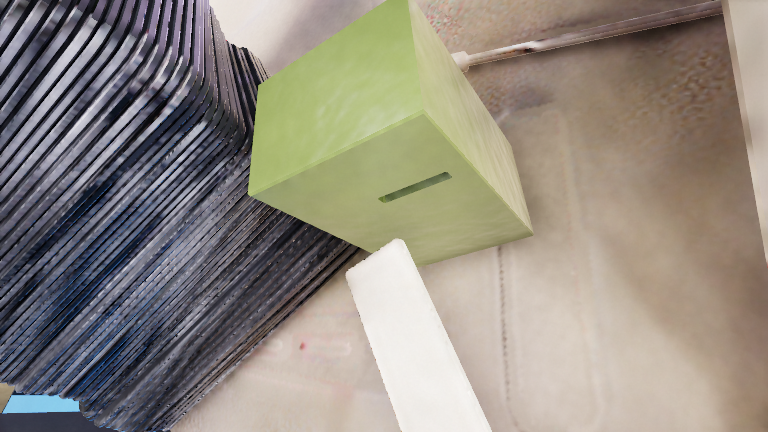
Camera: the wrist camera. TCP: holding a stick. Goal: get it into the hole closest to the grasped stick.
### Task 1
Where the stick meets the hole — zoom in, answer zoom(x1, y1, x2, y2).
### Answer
zoom(200, 32, 600, 432)
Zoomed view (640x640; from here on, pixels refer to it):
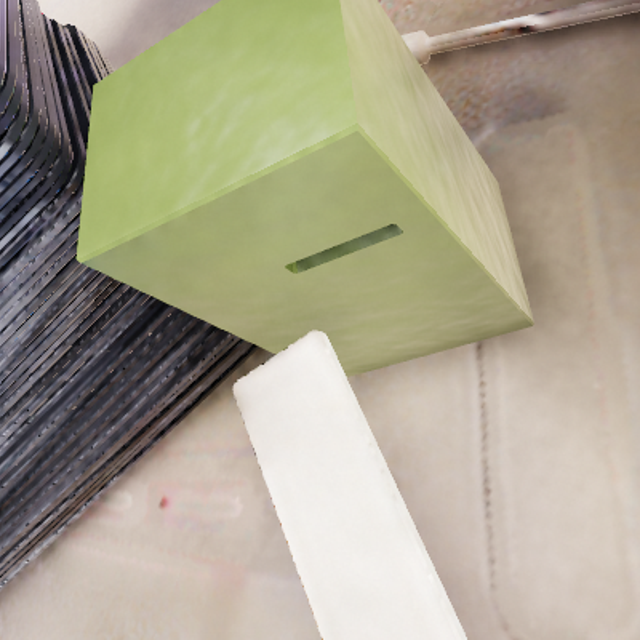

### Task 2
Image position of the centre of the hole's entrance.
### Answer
[341, 250]

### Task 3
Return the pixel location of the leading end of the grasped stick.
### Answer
[276, 357]

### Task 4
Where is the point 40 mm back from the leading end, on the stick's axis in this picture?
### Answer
[386, 625]

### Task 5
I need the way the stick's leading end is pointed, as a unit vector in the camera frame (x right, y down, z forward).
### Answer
[-0.36, -0.80, 0.47]

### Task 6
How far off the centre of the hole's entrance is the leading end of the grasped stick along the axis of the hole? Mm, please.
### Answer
10.9 mm

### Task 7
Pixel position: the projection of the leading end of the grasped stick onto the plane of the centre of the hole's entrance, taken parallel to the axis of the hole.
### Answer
[272, 295]

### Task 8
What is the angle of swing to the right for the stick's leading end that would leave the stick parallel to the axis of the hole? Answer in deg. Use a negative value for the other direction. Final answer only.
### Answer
18

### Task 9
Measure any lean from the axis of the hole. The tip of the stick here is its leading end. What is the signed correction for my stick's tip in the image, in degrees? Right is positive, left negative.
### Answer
18°

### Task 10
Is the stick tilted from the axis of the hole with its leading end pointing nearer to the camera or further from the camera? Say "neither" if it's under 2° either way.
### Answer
further

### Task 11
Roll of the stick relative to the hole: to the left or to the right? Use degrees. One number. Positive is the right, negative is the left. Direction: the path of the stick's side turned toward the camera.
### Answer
0

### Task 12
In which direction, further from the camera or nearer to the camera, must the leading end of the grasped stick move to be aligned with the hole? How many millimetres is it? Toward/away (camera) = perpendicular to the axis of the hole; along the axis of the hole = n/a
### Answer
nearer, 12.7 mm

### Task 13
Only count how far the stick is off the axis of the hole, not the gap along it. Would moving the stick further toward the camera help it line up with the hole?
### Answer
Yes
